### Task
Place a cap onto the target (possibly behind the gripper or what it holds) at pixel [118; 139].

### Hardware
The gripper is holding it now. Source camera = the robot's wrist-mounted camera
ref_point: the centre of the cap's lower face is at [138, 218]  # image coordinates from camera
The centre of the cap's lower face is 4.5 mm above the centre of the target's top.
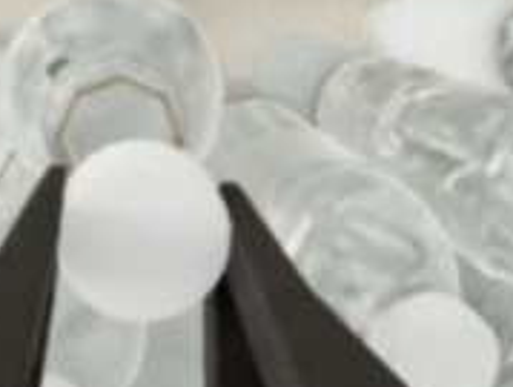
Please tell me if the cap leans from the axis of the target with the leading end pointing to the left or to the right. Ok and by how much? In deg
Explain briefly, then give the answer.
Leading end at [138, 218]
10 mm back along its center line: [143, 235]
If it were straight, that would be at [142, 237]
The difference has a component of 0.6 px to the right
At about 6.13 px/mm, that's 0.6 / 6.13 = 0.1 mm
Its back end leans asin(0.1 / 10) = 1° that way, so its leading end points to the left
Final answer: left, 1°
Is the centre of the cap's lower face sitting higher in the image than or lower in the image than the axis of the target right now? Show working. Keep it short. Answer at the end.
Leading end at [138, 218], target at [118, 139]
Gap along the axis ≈ 4.5 mm
Pushed straight on, it lands at [137, 211]
Its miss has a component of 72.4 px toward the bottom of the picture
Scale that way ≈ 5.38 px/mm
Offset = 72.4 / 5.38 = 13.5 mm
Final answer: lower
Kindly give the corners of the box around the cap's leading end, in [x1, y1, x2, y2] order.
[57, 139, 218, 293]
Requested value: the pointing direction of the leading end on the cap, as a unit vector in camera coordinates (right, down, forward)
[-0.07, -0.13, 0.99]
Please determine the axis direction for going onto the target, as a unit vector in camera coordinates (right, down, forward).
[-0.06, -0.16, 0.98]
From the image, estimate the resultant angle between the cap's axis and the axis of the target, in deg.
2°
